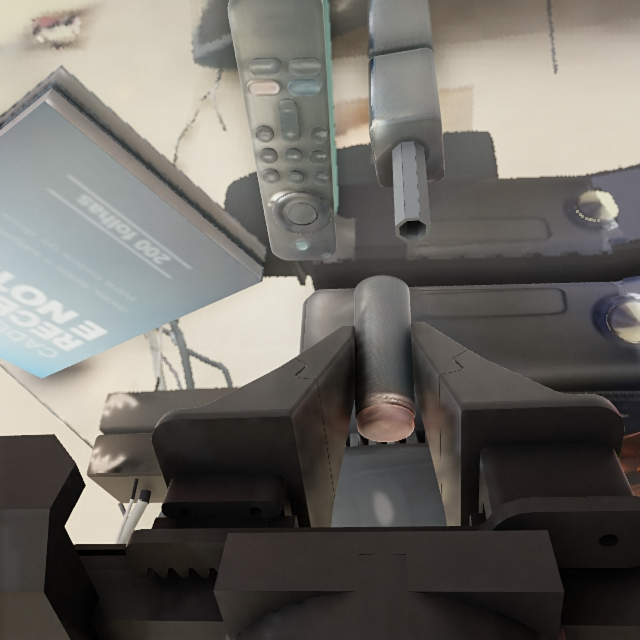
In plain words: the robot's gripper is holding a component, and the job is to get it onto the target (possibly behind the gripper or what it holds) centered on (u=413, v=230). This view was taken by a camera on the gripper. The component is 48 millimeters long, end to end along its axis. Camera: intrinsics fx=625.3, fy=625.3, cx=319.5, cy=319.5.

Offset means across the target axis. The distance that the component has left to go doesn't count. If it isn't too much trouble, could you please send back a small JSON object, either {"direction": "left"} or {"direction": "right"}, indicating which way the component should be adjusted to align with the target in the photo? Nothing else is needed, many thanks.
{"direction": "right"}
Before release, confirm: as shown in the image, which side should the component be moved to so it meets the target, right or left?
Right
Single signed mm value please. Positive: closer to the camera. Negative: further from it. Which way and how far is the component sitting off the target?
6.0
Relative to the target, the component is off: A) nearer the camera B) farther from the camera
A
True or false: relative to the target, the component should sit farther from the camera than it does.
True
